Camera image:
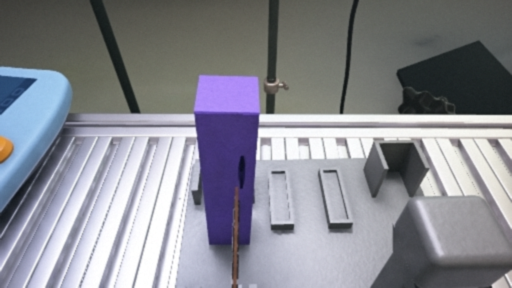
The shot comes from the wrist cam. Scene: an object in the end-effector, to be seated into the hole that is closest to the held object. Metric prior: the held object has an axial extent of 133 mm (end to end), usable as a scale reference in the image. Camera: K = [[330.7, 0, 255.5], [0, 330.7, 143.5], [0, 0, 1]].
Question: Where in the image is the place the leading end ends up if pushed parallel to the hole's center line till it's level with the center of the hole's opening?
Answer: [237, 170]
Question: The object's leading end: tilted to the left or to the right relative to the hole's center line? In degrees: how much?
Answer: 0°
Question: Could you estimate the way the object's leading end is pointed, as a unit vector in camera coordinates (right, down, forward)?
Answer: [0.00, -0.92, 0.39]
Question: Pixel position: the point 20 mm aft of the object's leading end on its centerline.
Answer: [236, 231]
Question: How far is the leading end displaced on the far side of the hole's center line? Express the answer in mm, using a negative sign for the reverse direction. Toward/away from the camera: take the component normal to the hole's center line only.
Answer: -2.8
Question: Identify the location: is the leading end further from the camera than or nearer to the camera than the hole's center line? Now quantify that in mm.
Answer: 2.8 mm nearer
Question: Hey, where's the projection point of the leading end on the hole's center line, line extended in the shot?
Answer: [241, 197]
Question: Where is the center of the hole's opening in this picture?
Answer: [241, 173]
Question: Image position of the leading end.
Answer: [236, 194]
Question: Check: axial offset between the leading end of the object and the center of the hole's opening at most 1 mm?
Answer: No
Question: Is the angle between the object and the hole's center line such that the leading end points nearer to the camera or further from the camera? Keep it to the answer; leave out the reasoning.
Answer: Nearer
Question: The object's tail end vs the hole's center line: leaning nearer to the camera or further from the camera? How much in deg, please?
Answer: 21° further
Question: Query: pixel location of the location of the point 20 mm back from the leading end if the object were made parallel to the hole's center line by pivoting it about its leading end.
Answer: [236, 226]
